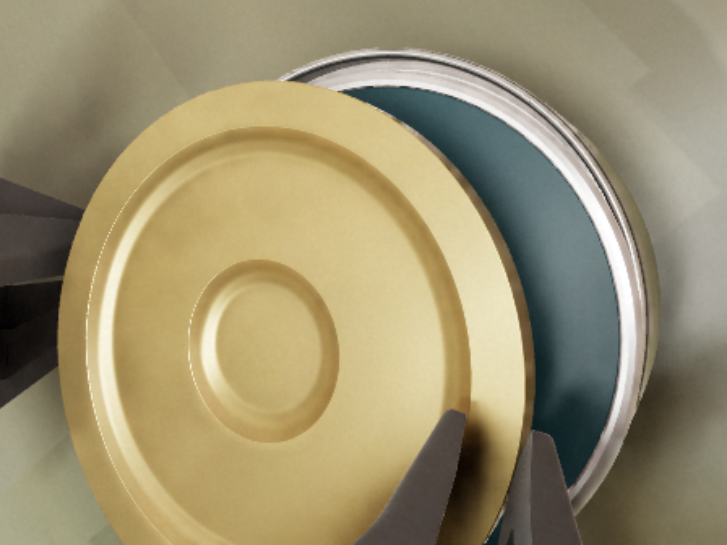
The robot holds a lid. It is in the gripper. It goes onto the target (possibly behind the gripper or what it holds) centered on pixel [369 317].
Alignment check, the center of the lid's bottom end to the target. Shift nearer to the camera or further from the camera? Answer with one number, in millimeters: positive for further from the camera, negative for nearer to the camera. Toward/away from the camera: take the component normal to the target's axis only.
-19.4

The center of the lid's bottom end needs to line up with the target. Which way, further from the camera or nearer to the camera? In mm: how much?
Nearer, 19.4 mm

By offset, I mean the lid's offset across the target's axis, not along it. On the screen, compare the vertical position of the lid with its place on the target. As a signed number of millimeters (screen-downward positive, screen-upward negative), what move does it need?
-0.8 mm

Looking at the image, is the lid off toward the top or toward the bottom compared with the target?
It's off toward the bottom of the image.

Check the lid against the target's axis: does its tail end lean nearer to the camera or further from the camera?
Further

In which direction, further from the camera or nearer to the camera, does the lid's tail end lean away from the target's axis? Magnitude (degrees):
Further, 3.5 deg
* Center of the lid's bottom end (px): [274, 346]
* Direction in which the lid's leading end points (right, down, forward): [0.50, 0.07, 0.86]
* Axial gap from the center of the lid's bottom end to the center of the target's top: 8.3 mm
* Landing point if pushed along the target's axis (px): [292, 341]
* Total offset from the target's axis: 19.4 mm
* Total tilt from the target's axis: 3.6 deg
